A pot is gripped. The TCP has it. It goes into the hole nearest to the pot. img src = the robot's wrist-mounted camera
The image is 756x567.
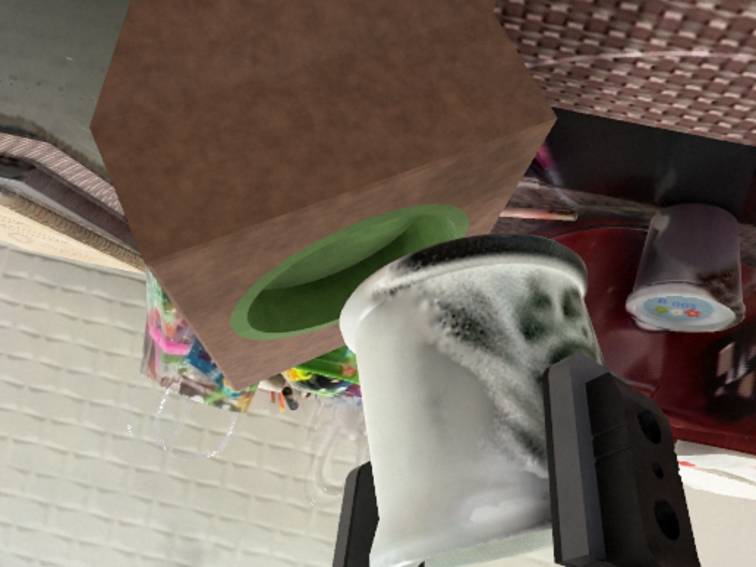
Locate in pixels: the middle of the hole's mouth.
(355,278)
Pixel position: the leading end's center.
(462,301)
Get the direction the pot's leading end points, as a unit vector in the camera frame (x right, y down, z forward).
[-0.19, -0.89, 0.42]
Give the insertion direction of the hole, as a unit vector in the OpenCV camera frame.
[-0.45, -0.87, 0.21]
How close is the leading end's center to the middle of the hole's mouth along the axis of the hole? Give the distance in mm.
25 mm
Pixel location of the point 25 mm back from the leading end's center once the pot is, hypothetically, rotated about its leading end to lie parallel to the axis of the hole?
(507,386)
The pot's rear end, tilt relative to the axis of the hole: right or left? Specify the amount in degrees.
14° left
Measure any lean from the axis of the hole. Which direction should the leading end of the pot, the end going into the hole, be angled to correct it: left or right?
left
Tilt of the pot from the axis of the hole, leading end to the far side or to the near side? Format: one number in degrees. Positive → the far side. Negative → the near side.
+13
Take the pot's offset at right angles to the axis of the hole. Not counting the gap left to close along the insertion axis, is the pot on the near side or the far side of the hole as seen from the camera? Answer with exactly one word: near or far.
near
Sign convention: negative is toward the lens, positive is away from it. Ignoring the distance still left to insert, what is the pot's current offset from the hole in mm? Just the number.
-18
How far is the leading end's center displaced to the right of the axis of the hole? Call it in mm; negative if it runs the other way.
+24
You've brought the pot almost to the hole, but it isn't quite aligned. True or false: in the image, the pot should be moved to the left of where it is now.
True
